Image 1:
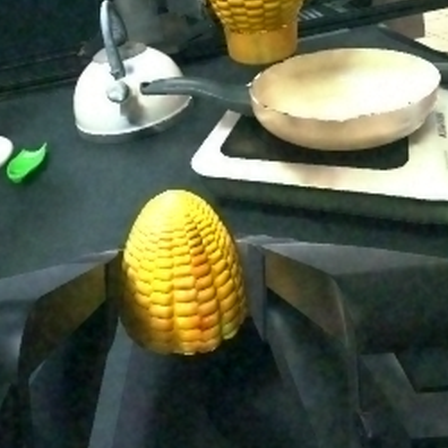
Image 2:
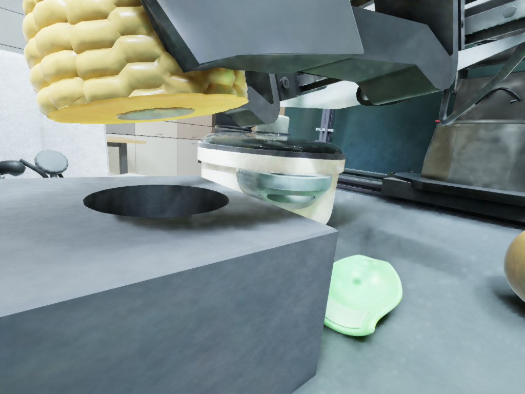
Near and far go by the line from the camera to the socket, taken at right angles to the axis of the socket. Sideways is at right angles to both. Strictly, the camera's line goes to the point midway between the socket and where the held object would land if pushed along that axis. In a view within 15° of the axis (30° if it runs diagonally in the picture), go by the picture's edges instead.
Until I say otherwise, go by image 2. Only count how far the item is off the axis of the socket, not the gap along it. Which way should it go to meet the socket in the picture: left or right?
Right
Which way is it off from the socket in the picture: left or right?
Left
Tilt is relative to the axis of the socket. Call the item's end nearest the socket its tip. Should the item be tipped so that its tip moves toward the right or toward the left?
Its tip should move toward the left.
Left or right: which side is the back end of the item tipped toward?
Left
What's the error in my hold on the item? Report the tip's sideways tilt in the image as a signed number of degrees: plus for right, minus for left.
11°
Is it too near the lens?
Yes
